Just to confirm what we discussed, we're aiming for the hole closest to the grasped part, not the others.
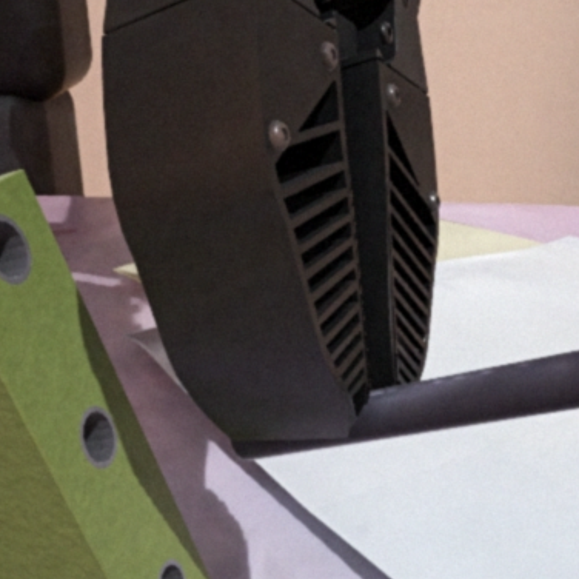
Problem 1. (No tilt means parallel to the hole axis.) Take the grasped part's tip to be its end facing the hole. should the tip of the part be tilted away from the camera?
no
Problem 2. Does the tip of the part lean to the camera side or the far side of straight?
It leans to the far side, by 11°.
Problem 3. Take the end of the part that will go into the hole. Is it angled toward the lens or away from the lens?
Away from the lens
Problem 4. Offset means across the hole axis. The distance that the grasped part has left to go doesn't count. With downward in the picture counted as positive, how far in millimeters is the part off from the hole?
+4.0 mm
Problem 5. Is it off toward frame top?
No
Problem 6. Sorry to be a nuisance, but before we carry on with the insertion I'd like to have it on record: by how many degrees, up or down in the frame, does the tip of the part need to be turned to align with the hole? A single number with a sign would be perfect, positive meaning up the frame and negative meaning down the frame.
+2°
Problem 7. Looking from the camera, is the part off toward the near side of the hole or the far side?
Far side
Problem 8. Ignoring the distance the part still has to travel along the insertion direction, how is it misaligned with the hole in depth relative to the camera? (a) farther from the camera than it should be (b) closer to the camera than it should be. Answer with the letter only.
a
